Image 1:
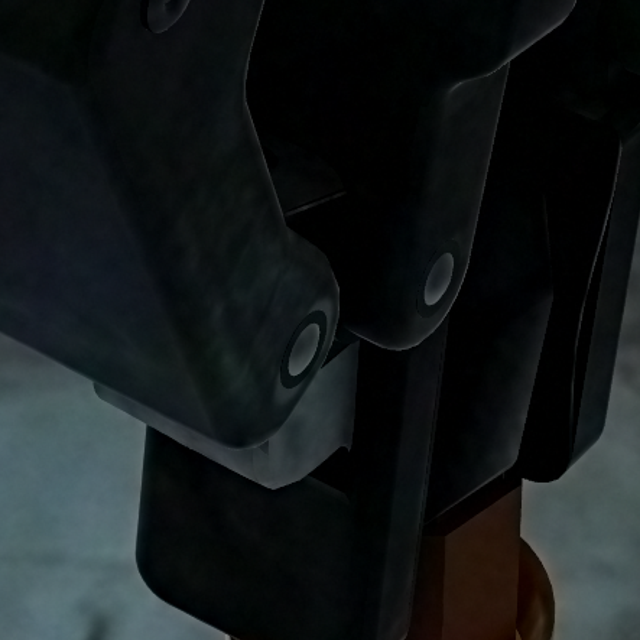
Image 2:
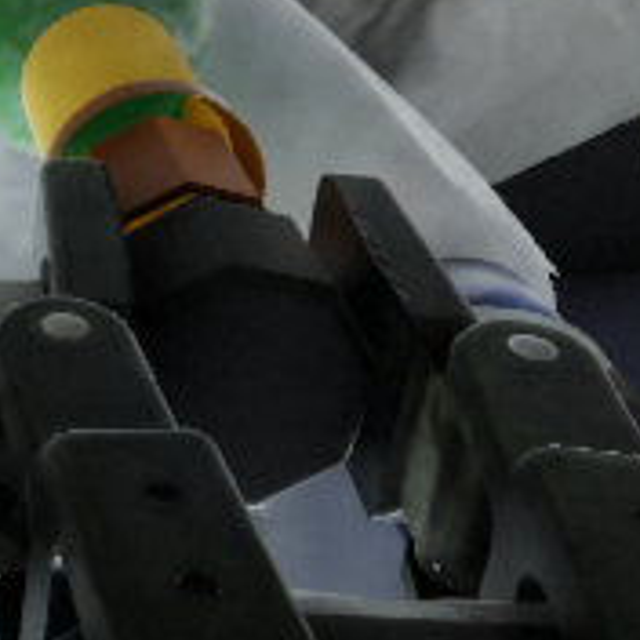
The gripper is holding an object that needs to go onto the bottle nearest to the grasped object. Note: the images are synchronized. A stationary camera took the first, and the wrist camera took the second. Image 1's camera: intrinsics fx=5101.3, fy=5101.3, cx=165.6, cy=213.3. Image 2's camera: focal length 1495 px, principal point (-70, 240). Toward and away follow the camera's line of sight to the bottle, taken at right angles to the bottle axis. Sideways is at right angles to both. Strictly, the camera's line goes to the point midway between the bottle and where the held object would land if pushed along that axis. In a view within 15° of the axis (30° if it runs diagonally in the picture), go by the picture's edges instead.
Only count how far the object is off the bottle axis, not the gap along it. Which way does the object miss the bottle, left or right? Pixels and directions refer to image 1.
left
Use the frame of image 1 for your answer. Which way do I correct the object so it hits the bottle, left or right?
right
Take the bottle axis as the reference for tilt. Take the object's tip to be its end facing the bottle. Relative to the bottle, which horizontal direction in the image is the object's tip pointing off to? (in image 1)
Left
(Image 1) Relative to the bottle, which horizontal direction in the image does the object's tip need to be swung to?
Right
